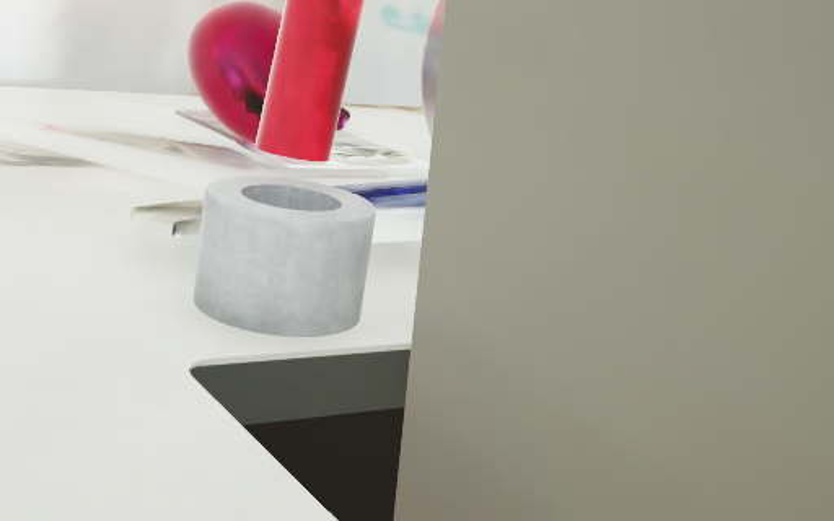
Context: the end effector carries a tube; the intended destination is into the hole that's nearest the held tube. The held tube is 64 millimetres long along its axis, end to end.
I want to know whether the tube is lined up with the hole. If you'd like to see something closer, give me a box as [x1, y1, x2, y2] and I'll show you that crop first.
[150, 0, 500, 350]
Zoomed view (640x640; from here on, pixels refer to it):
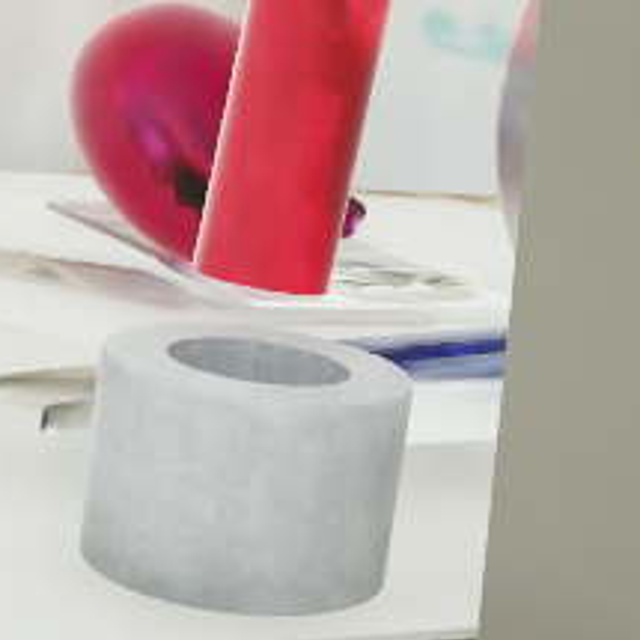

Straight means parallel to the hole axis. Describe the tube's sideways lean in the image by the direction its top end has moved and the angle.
Right, 7°

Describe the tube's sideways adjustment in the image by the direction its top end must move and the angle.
Left, 7°

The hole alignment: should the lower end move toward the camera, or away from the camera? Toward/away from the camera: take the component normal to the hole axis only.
toward

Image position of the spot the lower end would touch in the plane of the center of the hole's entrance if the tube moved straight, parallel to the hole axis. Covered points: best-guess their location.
(249, 353)

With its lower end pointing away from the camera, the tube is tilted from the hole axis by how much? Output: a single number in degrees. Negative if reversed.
-4

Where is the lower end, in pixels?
(258, 285)

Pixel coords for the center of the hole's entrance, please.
(259, 361)

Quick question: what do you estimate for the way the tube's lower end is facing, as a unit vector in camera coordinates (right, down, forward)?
[-0.27, 0.94, 0.19]
